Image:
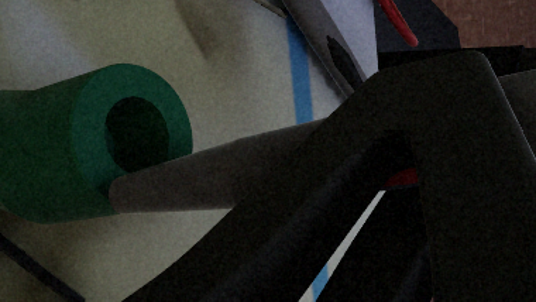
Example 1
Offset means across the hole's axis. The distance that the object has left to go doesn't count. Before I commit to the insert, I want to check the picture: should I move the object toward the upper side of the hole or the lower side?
Move it toward the upper side in the picture.

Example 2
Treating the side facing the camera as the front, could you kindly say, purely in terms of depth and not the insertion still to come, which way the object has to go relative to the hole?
Toward the back

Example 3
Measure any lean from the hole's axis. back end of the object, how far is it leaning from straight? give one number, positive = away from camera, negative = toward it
+3°

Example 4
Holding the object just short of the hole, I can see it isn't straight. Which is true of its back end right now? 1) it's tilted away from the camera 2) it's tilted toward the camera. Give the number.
1

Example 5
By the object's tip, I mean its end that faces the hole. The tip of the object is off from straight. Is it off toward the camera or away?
toward
